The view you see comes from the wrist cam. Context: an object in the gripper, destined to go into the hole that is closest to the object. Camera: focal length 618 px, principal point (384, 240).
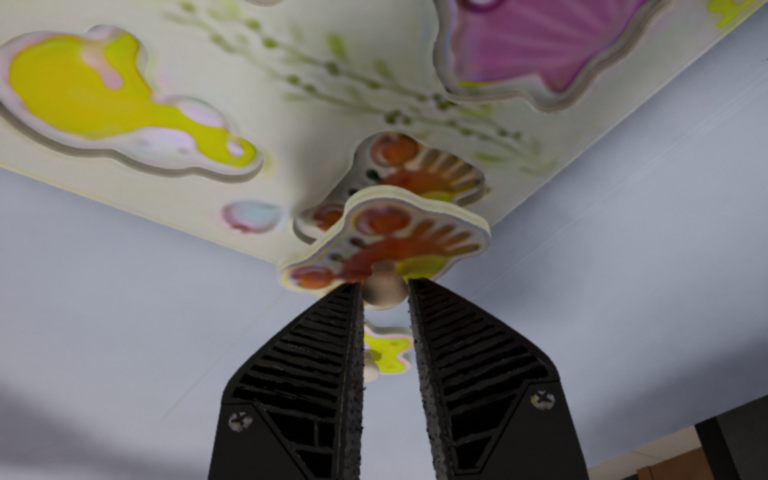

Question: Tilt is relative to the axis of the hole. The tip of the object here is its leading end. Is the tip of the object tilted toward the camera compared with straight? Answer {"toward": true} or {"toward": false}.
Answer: {"toward": true}
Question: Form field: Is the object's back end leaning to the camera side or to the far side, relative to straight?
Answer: The back end leans 7.8° to the far side.
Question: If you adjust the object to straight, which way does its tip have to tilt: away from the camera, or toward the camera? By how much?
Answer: Away from the camera, 7.8 degrees
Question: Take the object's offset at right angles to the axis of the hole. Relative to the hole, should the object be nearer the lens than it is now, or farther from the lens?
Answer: Farther
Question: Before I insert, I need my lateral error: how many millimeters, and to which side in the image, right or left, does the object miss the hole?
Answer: 2.9 mm, left
